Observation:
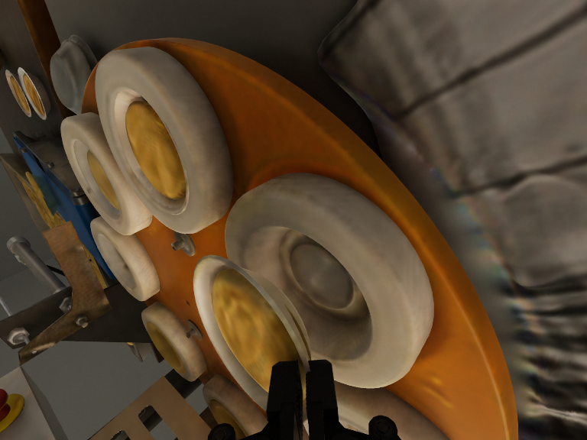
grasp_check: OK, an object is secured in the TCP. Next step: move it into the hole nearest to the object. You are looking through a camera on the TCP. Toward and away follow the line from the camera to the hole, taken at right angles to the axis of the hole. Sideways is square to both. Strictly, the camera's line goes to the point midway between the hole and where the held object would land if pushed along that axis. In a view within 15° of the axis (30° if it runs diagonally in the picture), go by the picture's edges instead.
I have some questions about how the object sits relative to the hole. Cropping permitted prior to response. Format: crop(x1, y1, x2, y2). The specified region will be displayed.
crop(200, 170, 420, 390)
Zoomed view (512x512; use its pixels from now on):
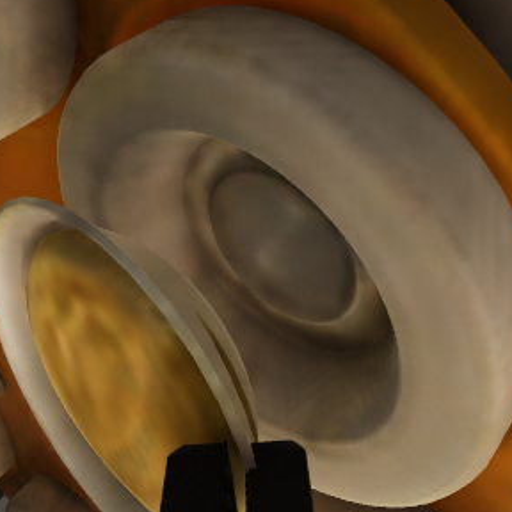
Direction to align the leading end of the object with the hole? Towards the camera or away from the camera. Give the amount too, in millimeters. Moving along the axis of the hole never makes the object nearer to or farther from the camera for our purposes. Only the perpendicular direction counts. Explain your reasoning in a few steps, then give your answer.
Leading end at (163, 350), hole at (235, 293)
Gap along the axis ≈ 16.1 mm
Pushed straight in, it lands at (218, 299)
Its miss has a component of 16.5 px away from the camera
Scale that way ≈ 2.68 px/mm
Offset = 16.5 / 2.68 = 6.2 mm
Answer: Towards, 6.2 mm
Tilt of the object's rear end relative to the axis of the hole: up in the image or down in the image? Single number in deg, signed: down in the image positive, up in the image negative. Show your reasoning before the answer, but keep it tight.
Leading end at (163, 350)
10 mm back along its center line: (121, 381)
If it were straight, that would be at (124, 385)
The difference has a component of 5.2 px up in the image
At about 5.72 px/mm, that's 5.2 / 5.72 = 0.9 mm
Its rear end leans asin(0.9 / 10) = 5° that way, so its leading end points down in the image
Answer: -5
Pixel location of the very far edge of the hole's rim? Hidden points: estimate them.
(174, 349)
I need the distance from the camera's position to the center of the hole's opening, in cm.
14.8 cm
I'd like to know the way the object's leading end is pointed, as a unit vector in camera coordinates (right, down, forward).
[0.69, -0.35, 0.63]
